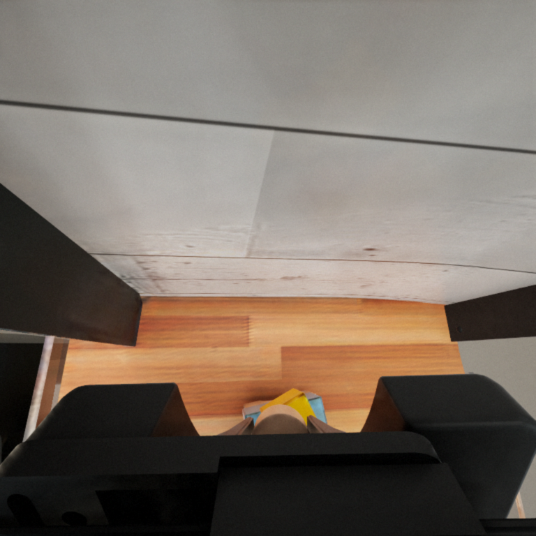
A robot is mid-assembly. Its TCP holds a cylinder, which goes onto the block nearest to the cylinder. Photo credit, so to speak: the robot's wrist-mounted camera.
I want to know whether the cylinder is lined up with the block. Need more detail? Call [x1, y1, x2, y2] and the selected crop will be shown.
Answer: [180, 320, 360, 500]
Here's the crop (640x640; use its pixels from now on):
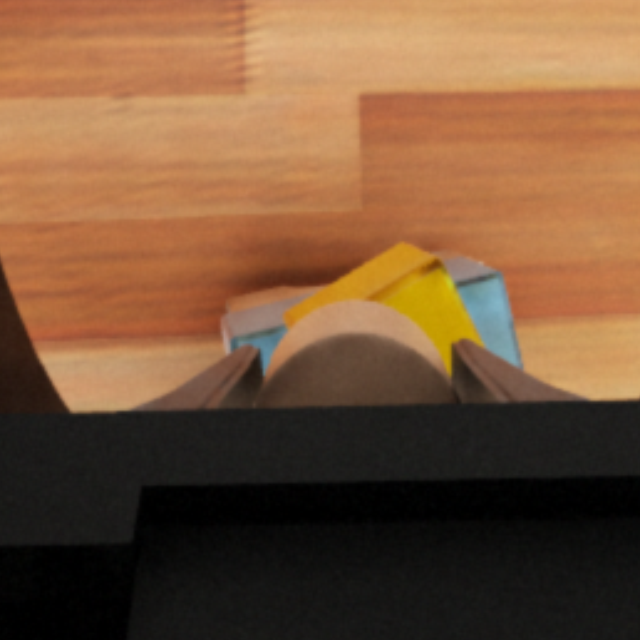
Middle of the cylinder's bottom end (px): x=356, y=404
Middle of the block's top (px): x=409, y=375
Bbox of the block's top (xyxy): [300, 255, 518, 504]
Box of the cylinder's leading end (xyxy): [261, 299, 453, 515]
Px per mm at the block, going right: 5.4
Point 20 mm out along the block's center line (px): x=439, y=403
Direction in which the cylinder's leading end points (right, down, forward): [0.04, 0.31, 0.95]
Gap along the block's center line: 29.1 mm
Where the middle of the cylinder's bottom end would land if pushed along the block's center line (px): x=325, y=362
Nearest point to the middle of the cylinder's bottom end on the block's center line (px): x=456, y=418
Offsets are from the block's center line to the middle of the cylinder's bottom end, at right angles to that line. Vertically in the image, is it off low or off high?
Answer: High
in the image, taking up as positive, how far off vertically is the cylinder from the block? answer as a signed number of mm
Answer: +2.5 mm
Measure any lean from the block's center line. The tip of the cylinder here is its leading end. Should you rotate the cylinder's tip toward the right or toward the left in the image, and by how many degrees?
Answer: Toward the left, 11°
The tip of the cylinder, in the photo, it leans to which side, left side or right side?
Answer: right
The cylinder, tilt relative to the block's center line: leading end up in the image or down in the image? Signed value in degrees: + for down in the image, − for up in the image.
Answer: 1
